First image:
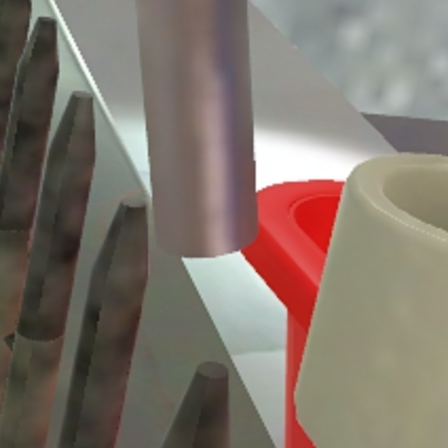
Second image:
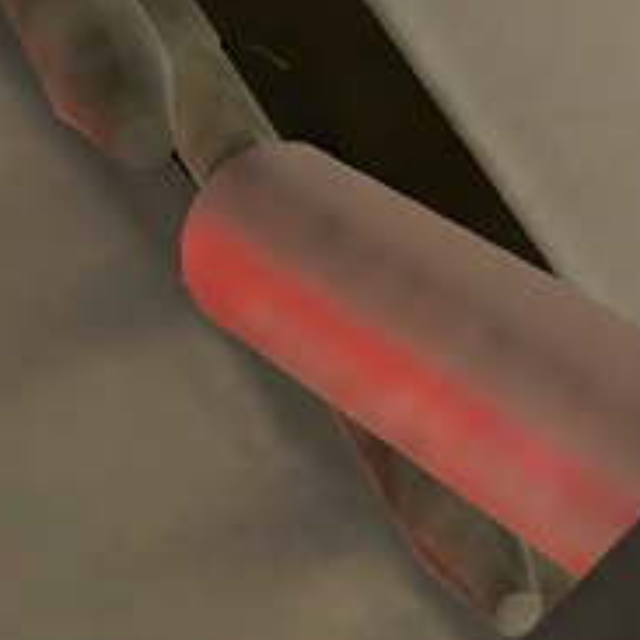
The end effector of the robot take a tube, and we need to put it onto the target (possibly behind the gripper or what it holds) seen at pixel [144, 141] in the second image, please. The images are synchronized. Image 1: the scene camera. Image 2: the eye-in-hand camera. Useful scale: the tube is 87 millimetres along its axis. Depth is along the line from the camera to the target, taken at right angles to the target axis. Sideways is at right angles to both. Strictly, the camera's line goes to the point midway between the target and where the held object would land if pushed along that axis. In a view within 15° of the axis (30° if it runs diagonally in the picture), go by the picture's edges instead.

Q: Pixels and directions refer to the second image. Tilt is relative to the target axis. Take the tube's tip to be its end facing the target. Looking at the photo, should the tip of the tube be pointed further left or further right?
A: It should be pointed further right.
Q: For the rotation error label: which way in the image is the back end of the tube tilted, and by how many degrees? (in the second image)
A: Right, 14°
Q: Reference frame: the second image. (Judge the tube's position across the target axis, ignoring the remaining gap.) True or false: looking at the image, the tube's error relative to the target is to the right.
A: True
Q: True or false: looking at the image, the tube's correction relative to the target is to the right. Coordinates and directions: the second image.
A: False
